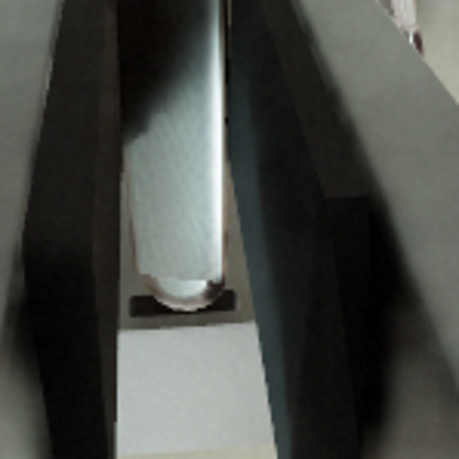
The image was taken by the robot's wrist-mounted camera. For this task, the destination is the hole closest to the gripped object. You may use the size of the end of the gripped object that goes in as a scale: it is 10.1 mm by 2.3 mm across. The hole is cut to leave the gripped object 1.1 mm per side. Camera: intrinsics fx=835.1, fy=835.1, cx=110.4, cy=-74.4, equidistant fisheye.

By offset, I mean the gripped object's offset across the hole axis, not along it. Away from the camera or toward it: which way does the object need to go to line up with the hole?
away
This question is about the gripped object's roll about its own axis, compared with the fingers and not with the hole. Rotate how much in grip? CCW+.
+18°
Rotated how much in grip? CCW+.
-18°
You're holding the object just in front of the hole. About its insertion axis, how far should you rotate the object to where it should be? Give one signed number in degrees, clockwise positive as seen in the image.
-19°
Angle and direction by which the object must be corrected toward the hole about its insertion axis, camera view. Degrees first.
19° counterclockwise
